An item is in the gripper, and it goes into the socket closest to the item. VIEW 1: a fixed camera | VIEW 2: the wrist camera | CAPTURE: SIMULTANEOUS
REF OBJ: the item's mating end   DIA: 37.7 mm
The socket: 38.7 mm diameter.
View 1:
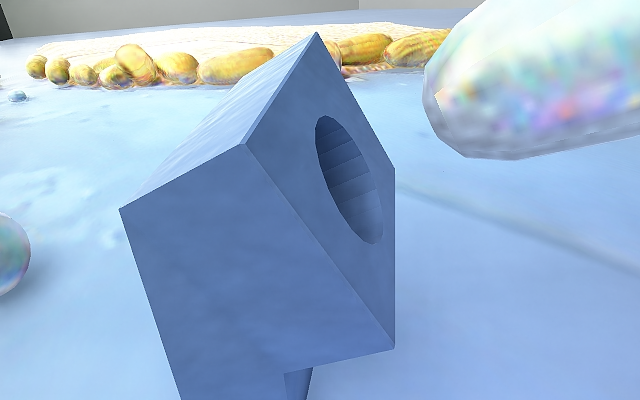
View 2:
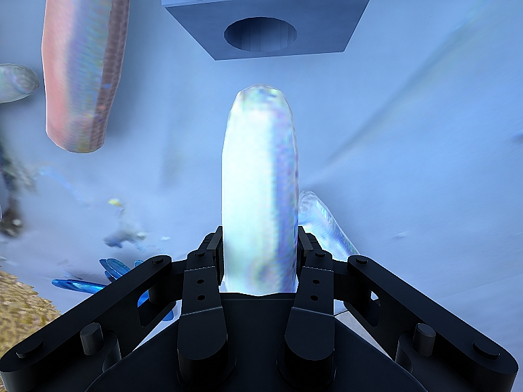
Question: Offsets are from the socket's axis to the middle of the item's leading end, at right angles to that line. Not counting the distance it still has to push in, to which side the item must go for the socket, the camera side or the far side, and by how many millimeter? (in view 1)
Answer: To the far side, 2 mm.
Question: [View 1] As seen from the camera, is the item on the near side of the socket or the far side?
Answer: near
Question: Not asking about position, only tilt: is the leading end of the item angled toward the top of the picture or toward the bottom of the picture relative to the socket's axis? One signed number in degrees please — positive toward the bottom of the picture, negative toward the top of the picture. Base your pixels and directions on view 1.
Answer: 1
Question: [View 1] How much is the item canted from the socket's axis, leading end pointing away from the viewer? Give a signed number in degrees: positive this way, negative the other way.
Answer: 0
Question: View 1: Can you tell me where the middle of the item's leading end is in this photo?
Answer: (430, 119)
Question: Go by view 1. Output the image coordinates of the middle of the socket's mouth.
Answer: (352, 178)
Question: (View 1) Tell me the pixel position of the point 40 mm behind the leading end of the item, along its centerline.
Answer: (611, 34)
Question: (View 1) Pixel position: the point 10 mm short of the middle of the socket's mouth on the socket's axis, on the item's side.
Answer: (384, 165)
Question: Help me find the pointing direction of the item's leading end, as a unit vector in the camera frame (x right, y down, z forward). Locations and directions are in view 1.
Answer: [-0.83, 0.36, 0.42]
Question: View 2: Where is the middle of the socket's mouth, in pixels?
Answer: (260, 37)
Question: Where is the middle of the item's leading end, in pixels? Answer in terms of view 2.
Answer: (261, 86)
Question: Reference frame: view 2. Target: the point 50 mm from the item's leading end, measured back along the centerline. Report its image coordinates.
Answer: (261, 179)
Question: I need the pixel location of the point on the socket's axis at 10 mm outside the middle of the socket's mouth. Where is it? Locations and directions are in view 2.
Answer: (260, 57)
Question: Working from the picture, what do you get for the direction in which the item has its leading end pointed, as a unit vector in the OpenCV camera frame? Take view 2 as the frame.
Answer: [0.00, -0.98, -0.21]
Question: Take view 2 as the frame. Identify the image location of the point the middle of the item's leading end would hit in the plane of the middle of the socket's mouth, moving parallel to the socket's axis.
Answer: (260, 31)
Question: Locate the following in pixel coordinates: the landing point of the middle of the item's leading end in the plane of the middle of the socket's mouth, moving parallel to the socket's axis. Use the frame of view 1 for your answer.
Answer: (341, 159)
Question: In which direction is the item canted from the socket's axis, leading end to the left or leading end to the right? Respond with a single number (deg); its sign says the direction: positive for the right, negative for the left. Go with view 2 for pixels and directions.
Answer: 0
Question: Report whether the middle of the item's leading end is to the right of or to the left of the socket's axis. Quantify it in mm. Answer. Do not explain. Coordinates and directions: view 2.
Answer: 0 mm
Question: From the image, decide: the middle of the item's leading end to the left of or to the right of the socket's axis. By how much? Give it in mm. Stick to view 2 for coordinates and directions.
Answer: 0 mm
